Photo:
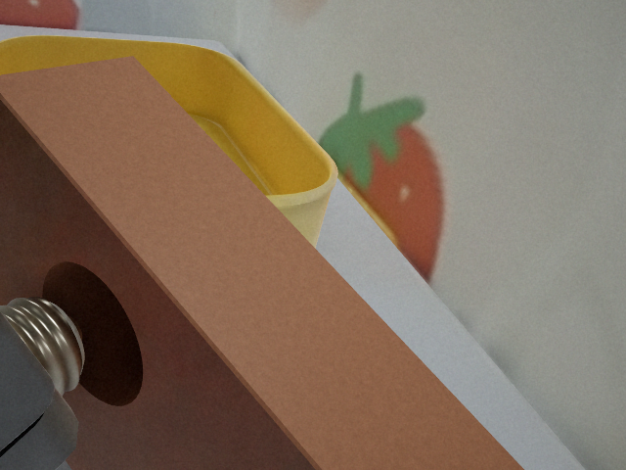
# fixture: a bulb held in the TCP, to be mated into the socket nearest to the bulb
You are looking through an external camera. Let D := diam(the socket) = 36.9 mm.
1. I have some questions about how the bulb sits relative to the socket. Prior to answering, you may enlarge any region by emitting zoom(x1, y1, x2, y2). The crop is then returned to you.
zoom(0, 220, 250, 470)
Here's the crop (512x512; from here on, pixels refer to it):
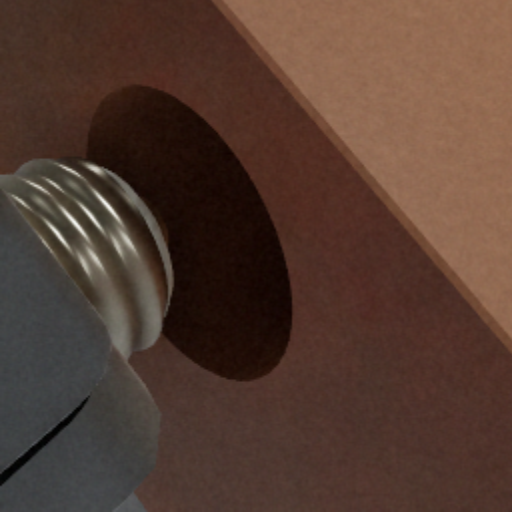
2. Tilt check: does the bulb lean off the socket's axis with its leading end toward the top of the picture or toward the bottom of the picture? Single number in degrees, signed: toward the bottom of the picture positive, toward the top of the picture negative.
-2
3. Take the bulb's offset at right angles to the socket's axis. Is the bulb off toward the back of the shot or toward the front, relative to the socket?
Toward the back
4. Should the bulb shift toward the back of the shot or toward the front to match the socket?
Toward the front
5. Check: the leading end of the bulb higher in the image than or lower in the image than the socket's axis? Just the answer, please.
Higher
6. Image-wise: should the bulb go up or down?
Down
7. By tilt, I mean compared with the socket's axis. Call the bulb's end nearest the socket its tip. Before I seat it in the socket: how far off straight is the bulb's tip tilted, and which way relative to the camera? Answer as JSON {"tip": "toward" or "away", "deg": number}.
{"tip": "toward", "deg": 2}
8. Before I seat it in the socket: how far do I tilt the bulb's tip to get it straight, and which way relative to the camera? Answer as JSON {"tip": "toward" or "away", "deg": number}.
{"tip": "away", "deg": 2}
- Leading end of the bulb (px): [154, 220]
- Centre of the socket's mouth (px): [184, 236]
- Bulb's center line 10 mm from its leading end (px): [77, 262]
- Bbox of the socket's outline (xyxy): [86, 84, 291, 380]
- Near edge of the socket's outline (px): [261, 198]
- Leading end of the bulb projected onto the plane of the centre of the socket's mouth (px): [154, 220]
